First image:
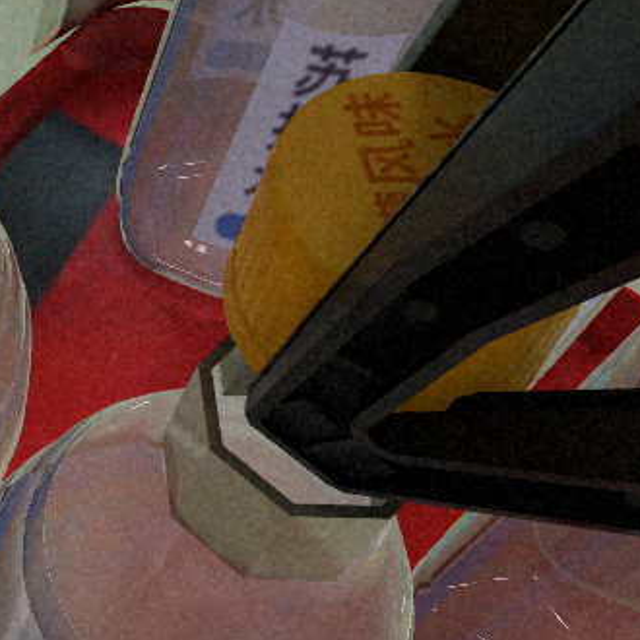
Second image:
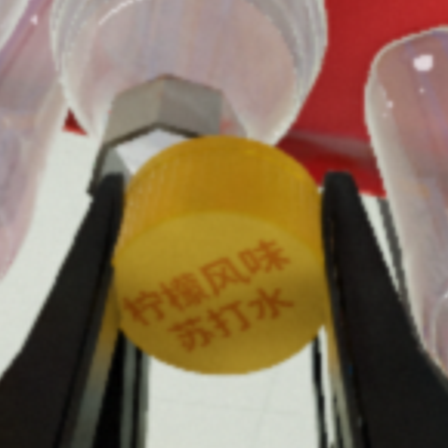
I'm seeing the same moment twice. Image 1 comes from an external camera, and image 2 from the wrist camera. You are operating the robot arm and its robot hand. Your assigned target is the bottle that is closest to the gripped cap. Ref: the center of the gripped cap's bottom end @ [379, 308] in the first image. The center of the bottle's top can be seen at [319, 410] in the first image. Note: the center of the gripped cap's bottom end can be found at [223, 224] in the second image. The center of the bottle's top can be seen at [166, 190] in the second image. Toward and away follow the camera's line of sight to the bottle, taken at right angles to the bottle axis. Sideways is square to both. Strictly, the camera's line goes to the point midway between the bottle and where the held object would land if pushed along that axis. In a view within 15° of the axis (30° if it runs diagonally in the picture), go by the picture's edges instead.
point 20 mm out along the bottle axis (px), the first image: [394, 300]
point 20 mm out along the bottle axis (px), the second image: [155, 273]
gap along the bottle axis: 7.4 mm
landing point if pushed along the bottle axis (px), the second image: [223, 195]
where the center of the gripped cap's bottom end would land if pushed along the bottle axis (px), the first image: [353, 347]

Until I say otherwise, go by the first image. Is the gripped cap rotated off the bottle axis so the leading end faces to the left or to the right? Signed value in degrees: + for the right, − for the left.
4

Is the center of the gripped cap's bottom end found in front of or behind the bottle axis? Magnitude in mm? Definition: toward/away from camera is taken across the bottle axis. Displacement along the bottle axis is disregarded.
9.1 mm behind

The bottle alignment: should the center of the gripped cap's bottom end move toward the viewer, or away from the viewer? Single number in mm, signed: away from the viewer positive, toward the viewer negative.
-9.1
